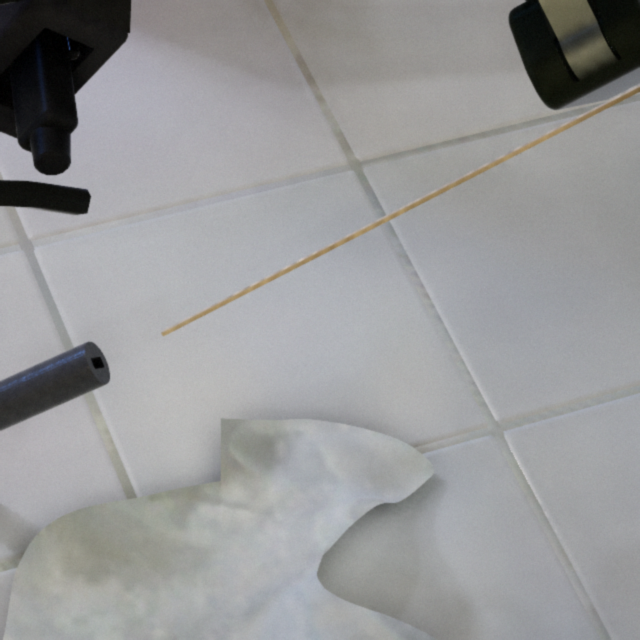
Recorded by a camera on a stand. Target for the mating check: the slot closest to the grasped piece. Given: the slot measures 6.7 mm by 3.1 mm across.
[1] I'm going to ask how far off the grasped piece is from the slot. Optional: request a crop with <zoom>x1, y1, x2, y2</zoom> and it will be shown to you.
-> <zoom>30, 210, 300, 480</zoom>
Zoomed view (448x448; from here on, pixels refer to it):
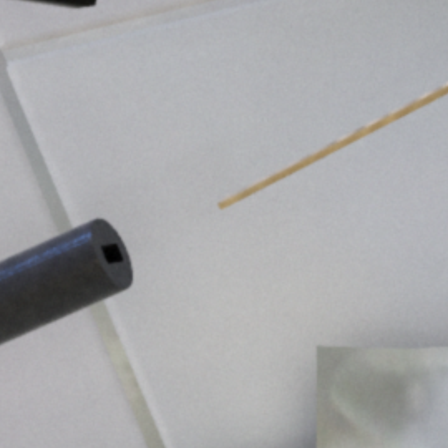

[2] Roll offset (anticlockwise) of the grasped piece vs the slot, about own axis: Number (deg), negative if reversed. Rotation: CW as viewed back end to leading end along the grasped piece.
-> 13

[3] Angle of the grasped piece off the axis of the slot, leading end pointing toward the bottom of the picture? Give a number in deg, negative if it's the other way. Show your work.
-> Leading end at (222, 203)
30 mm back along its center line: (380, 122)
If it were straight, that would be at (386, 131)
The difference has a component of 10.1 px toward the top of the picture
At about 6.42 px/mm, that's 10.1 / 6.42 = 1.6 mm
Its back end leans asin(1.6 / 30) = 3° that way, so its leading end points toward the bottom of the picture
So: 3

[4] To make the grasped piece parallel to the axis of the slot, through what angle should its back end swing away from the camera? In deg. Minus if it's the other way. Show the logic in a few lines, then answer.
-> If it were straight, the grasped piece would be seen about 69° from end-on
It's seen about 67° from end-on
Its back end leans 69 - 67 = 2° nearer to the camera, so its leading end points further from the camera
So: 2

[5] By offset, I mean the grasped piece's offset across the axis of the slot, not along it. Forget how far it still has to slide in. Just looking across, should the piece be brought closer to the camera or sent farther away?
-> farther away

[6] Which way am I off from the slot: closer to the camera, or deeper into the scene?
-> Closer to the camera.

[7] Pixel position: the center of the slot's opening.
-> (112, 253)

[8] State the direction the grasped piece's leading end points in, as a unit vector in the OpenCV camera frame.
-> [-0.84, 0.42, 0.34]

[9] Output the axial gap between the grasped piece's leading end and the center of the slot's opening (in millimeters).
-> 24.3 mm

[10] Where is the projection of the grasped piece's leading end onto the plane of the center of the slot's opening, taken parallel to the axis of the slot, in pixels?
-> (92, 261)

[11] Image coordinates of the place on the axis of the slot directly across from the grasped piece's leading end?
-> (240, 196)
